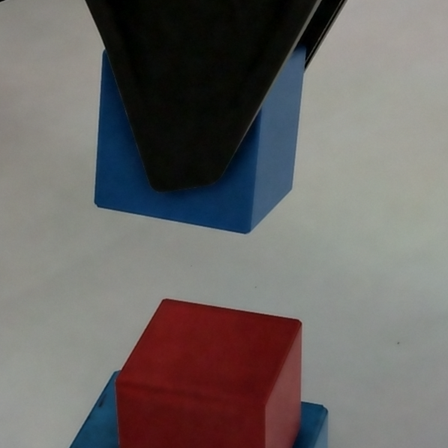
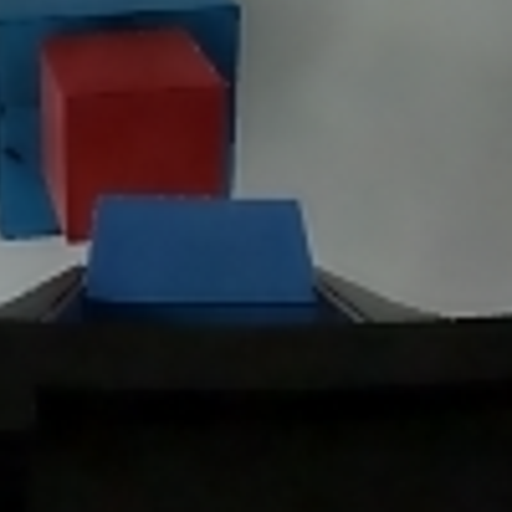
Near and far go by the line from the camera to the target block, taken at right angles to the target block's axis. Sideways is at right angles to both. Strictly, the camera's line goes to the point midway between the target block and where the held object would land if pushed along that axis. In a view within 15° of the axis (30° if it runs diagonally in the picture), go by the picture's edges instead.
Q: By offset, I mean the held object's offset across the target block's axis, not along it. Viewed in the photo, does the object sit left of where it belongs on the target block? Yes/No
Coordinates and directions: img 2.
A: Yes
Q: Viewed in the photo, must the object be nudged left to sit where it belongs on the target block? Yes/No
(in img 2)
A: No
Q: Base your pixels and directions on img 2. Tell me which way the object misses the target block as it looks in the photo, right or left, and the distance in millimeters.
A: Left, 1 millimeter
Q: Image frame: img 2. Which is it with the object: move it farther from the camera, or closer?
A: Move it closer to the camera, 2 mm.
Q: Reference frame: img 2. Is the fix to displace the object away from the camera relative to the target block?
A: No
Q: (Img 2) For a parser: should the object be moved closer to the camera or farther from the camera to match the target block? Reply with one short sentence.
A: It should be moved closer to the camera.
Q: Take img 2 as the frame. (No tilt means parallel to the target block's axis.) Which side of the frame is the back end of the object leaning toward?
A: Left
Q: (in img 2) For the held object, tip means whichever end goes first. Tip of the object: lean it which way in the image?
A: Left
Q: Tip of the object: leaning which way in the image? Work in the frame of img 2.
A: Right
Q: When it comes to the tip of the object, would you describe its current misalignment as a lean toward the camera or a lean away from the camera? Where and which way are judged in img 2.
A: Away
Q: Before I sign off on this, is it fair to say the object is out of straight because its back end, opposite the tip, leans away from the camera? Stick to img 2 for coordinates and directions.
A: No
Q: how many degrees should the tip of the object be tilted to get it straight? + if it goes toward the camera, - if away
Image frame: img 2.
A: +7°
